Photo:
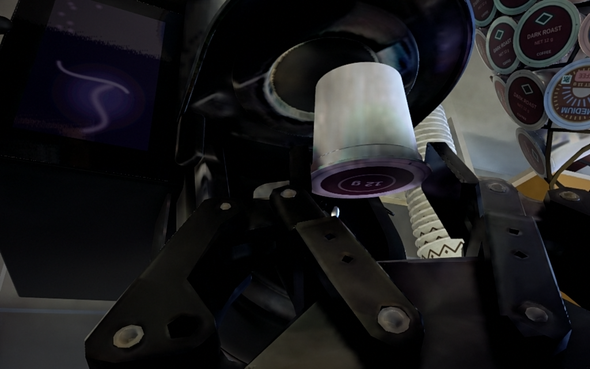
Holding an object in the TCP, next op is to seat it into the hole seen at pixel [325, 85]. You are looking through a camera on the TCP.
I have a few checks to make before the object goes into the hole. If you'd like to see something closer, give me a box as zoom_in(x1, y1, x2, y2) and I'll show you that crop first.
zoom_in(240, 0, 530, 290)
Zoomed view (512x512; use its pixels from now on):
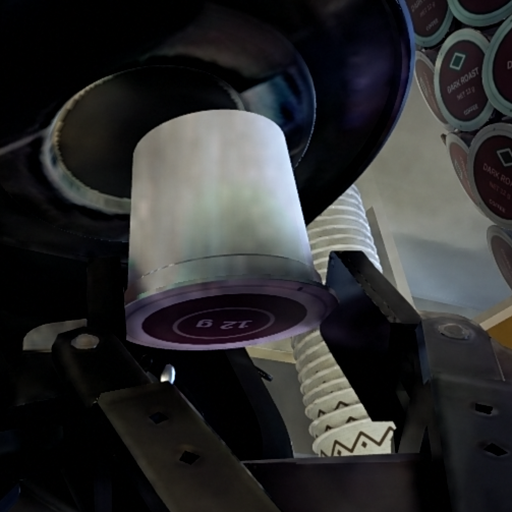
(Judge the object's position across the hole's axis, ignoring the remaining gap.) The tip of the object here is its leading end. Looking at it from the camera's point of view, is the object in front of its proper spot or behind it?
front
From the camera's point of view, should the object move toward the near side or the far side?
Toward the far side.
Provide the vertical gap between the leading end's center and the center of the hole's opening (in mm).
8 mm
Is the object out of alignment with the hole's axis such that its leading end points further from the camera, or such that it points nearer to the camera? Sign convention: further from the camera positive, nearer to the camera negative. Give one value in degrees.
-11
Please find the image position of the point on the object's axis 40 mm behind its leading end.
(222, 303)
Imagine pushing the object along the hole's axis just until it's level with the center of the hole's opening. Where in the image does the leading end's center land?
(203, 125)
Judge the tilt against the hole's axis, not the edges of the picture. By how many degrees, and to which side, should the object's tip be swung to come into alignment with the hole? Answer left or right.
4 degrees, left
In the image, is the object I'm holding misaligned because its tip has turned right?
Yes
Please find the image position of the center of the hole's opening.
(150, 150)
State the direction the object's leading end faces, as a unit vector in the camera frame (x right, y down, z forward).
[-0.04, -0.95, 0.30]
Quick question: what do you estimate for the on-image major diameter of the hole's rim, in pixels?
212 px
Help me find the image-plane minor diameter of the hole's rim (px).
144 px
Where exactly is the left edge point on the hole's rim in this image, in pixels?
(48, 168)
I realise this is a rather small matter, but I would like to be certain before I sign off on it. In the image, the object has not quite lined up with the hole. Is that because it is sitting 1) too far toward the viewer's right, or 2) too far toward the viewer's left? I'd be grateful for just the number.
1
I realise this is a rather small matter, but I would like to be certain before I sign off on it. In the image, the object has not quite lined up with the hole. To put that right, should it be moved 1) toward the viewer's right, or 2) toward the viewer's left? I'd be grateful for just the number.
2
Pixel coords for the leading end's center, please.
(207, 150)
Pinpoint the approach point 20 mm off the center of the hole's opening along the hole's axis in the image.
(157, 211)
